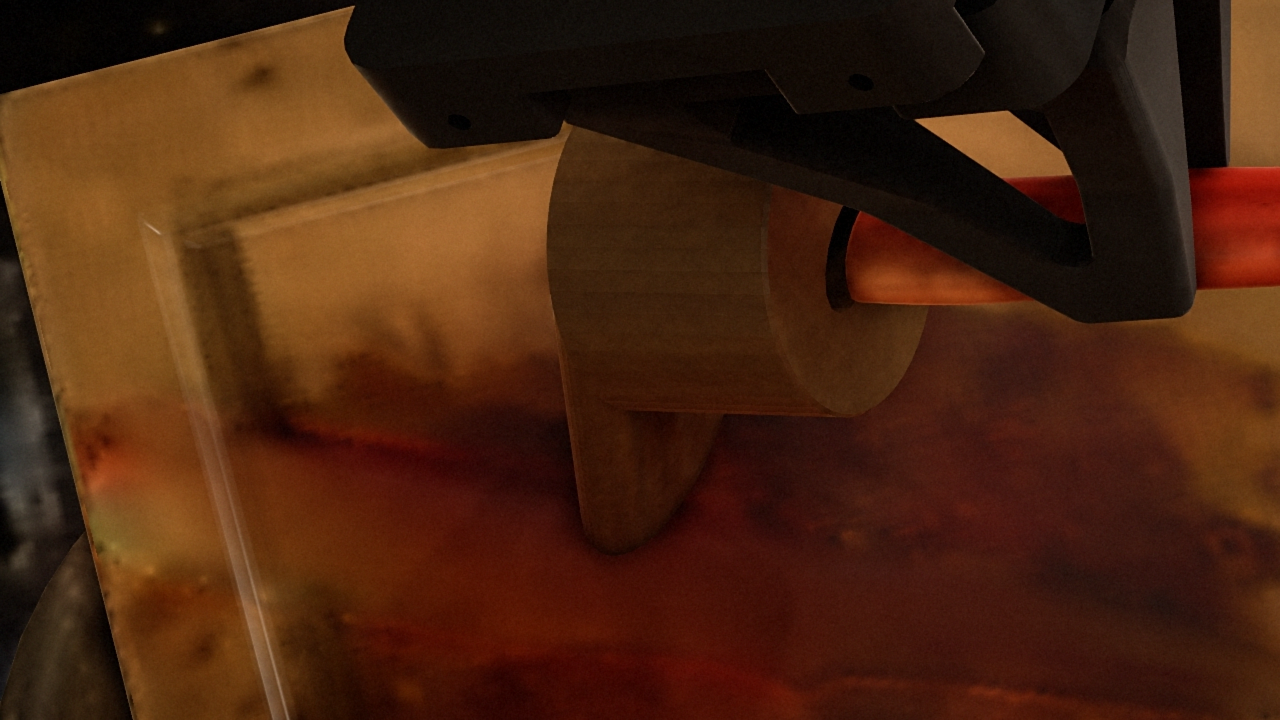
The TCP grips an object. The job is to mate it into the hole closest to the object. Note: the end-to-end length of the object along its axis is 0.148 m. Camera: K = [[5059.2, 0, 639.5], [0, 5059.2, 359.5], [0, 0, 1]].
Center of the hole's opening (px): (853, 246)
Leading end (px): (859, 245)
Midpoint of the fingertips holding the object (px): (1156, 244)
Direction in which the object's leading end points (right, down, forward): [-0.85, 0.03, 0.52]
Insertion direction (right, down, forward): [-0.85, -0.02, 0.53]
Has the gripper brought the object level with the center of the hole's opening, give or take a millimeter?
Yes
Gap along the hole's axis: 0.6 mm
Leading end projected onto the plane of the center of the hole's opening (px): (854, 245)
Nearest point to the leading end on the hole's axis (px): (858, 246)
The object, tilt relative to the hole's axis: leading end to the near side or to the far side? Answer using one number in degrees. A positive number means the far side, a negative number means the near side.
-1.0
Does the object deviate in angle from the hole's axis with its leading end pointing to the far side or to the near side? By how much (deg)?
1.0° to the near side
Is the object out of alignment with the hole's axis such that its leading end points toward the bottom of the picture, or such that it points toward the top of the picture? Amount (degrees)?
3.0° down
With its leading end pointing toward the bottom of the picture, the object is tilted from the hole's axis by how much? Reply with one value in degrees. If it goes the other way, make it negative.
3.0
